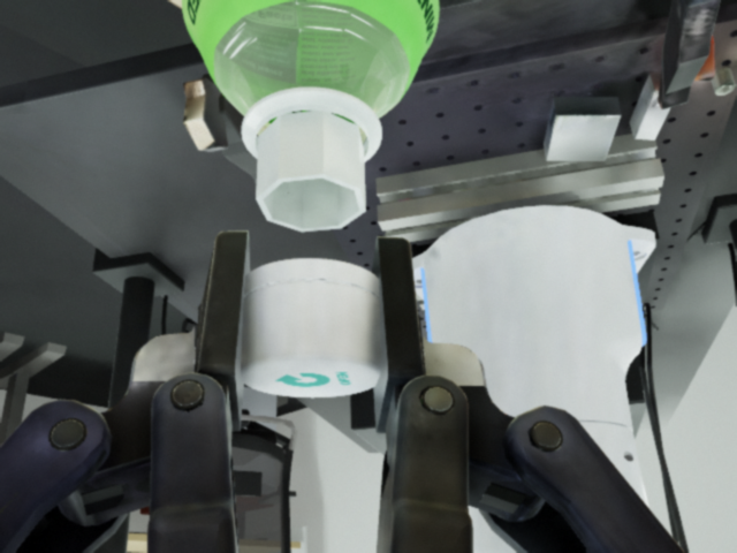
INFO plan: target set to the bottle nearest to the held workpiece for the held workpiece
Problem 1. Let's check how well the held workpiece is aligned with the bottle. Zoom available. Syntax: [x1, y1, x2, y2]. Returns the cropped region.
[140, 160, 420, 440]
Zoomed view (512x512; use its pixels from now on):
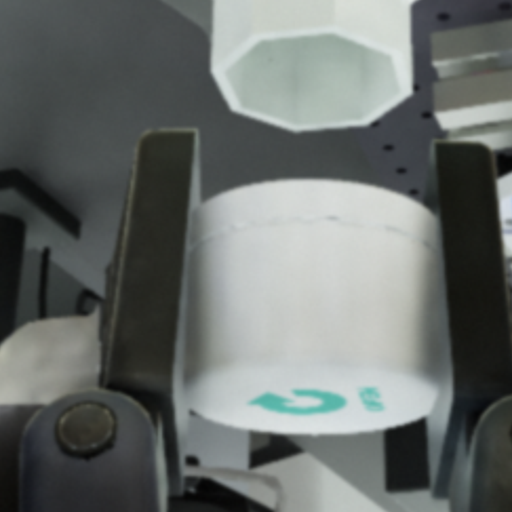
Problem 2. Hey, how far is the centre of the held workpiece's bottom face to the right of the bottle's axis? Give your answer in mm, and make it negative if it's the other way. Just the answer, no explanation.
0.2
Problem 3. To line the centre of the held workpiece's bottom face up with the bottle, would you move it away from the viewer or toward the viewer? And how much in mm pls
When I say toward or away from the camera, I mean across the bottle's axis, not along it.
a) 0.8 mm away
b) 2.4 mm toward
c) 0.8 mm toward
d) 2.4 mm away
b
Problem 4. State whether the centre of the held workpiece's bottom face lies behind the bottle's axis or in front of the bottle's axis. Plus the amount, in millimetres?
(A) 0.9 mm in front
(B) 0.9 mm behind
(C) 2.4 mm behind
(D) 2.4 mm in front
C
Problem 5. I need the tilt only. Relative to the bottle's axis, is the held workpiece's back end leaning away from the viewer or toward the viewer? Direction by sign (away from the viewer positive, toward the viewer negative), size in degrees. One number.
1
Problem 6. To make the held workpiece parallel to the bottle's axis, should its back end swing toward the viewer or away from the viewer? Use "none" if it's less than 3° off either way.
none
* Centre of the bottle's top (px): (313, 82)
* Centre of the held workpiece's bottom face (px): (314, 231)
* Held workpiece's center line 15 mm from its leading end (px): (313, 354)
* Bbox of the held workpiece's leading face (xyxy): [185, 175, 441, 278]
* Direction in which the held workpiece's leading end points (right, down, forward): [-0.02, -0.91, 0.41]
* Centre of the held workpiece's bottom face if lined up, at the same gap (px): (313, 222)
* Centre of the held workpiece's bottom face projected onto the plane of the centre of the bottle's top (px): (314, 92)
